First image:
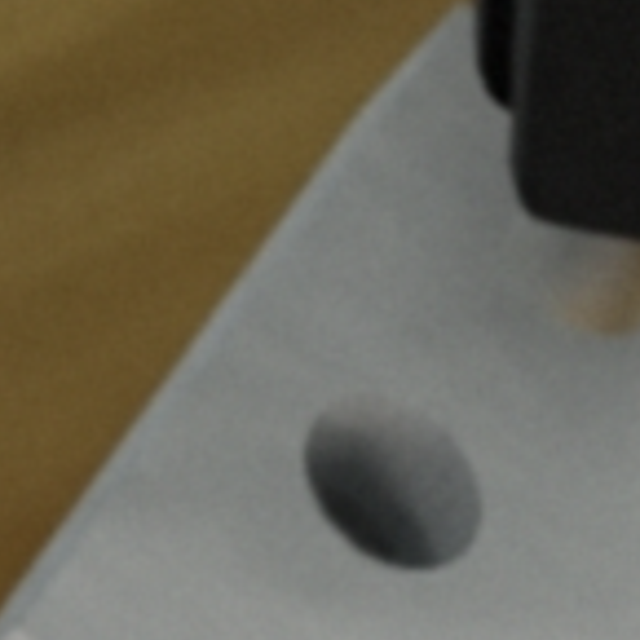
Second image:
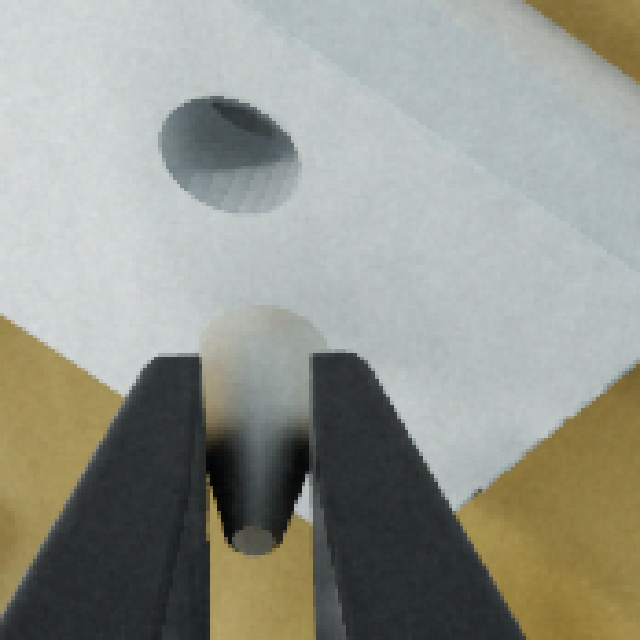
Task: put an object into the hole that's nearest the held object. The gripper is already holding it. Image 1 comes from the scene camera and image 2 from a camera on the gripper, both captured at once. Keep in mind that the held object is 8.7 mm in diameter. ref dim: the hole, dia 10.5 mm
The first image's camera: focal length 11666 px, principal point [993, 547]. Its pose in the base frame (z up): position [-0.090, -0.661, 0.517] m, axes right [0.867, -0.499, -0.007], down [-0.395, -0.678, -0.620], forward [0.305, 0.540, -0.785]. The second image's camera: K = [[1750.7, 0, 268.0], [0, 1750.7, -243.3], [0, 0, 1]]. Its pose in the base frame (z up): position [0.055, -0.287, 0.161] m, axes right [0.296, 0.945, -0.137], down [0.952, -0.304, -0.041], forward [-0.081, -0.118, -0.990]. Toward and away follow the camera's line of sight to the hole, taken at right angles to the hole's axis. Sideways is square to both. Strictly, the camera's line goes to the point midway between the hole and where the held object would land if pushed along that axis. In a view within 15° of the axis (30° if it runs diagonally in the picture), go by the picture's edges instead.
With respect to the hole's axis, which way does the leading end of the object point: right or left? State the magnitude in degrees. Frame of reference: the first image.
12° right
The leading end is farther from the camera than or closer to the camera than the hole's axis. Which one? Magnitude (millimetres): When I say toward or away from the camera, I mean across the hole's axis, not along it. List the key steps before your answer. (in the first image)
The first image: leading end at [579, 276], hole at [393, 482]
The second image: leading end at [262, 358], hole at [229, 157]
Let g be the gap along the axis, d the offset away from the first image's camera, and s the offset to the right in the first image
s ≈ -0.4 mm
In the first image it looks 14.5 mm out along the axis: 0.68 g + 0.73 d = 14.5
In the second image it looks 7.4 mm across the axis (right is positive): 0.95 d - 0.32 s = 7.4
Solving: g = 13.1 mm, d = 7.7 mm
Answer: 7.7 mm farther
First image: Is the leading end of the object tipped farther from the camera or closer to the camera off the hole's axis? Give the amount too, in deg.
9° closer
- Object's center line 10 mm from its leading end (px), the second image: [256, 479]
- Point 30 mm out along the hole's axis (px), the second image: [70, 503]
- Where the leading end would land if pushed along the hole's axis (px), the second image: [314, 221]
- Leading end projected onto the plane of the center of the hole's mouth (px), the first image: [460, 401]
